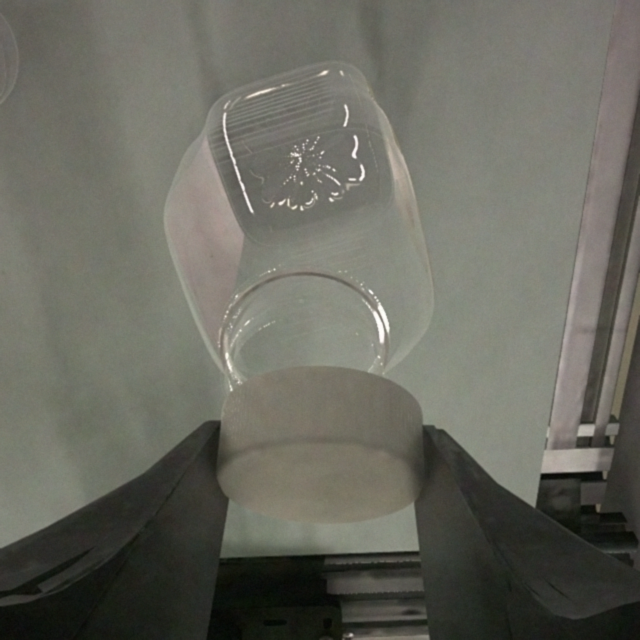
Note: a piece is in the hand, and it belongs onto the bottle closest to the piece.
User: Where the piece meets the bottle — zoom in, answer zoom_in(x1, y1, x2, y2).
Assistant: zoom_in(150, 310, 450, 610)
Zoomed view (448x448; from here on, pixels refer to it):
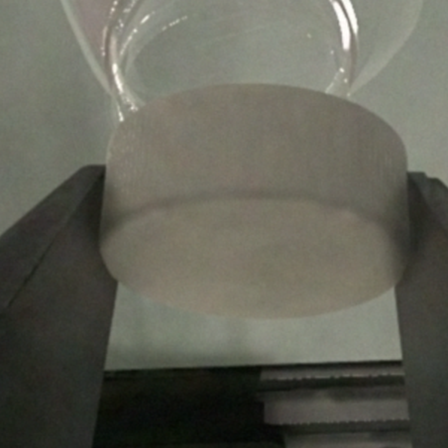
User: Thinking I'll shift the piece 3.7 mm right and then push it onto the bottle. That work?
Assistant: Not yet. That move goes the wrong way. Tilt the piece's rear end 4° right and 26° toward the camera, pivoting on its leading end. Move the piece 3.7 mm left. Then push it straight on.
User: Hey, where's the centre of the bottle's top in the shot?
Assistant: (231, 109)
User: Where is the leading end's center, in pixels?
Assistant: (257, 162)
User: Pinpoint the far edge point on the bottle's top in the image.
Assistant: (234, 205)
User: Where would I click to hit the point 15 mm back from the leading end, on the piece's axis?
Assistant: (253, 261)
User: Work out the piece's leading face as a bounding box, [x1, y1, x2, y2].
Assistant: [107, 82, 407, 225]
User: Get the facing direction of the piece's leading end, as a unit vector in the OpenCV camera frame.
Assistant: [0.03, -0.81, 0.59]
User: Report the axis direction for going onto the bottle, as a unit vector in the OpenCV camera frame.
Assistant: [-0.02, -0.46, 0.89]
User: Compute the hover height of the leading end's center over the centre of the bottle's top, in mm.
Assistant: 13.7 mm
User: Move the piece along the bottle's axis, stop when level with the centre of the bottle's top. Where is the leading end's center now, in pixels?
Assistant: (254, 110)
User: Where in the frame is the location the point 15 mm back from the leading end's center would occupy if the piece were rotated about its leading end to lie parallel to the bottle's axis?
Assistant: (260, 229)
